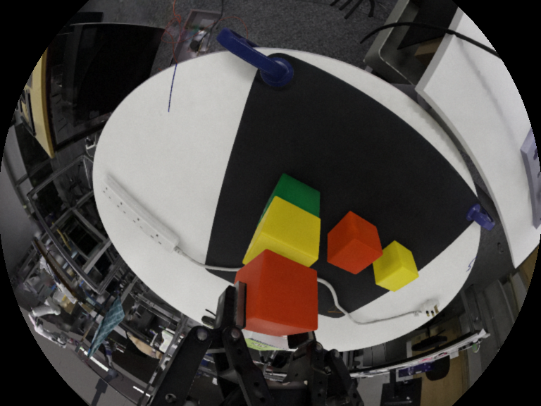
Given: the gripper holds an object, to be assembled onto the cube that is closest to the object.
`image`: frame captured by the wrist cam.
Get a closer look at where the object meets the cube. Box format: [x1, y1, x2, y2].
[220, 220, 360, 360]
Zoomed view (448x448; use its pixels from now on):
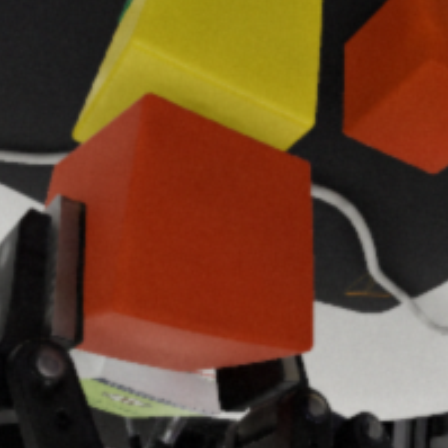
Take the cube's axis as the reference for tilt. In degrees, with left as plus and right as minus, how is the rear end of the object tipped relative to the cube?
-8°
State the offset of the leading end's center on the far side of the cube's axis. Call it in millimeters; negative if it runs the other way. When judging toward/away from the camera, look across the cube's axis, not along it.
+6.7
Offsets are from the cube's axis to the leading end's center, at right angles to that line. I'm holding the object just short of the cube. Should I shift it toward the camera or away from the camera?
I should shift it toward the camera.
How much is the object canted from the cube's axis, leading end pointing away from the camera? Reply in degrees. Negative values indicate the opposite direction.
-4
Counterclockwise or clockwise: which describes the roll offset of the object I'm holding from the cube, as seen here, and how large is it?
Clockwise, 11°.
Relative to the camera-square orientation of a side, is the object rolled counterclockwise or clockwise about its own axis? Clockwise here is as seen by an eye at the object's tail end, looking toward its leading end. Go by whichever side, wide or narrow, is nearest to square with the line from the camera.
clockwise
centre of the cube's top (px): (182,136)
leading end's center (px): (177,164)
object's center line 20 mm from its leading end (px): (169,234)
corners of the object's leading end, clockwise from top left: (53,162), (148,86), (313,159), (198,217)
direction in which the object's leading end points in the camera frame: [0.11, -0.65, 0.75]
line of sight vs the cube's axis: 55°
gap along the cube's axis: 4.5 mm
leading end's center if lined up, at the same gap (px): (179,150)
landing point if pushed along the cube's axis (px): (181,151)
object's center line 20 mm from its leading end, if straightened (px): (159,230)
